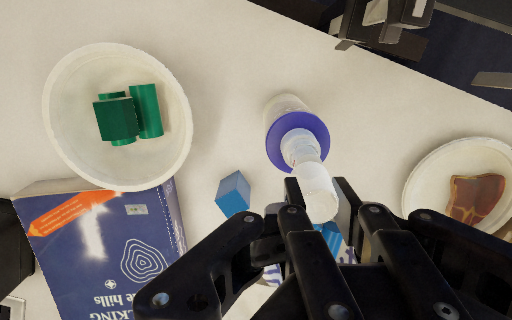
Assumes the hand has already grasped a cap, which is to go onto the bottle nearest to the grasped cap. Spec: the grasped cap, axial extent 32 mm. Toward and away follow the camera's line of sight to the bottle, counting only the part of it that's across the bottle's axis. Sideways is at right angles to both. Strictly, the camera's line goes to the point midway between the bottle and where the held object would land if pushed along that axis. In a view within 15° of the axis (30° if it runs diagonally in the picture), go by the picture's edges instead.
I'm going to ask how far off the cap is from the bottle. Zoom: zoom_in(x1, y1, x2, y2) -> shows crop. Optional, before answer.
zoom_in(260, 120, 360, 220)
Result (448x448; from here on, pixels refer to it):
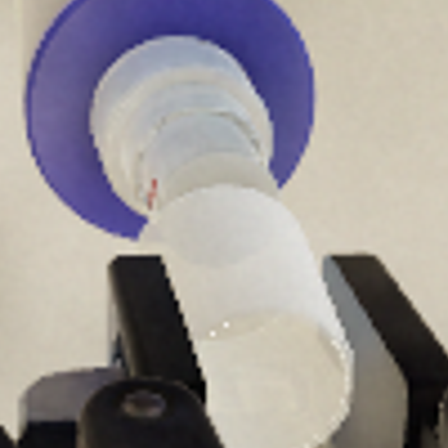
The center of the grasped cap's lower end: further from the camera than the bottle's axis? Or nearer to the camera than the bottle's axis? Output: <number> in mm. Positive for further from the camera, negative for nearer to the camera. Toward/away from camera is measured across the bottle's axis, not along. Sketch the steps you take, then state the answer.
Leading end at [219, 267], bottle at [219, 211]
Gap along the axis ≈ 2.0 mm
Pushed straight on, it lands at [216, 261]
Its miss has a component of 45.6 px further from the camera
Scale that way ≈ 6.69 px/mm
Offset = 45.6 / 6.69 = 6.8 mm
Answer: 6.8
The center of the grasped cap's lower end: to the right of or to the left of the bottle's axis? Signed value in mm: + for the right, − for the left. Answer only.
-3.0
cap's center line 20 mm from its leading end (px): [246, 340]
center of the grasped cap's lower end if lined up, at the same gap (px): [221, 216]
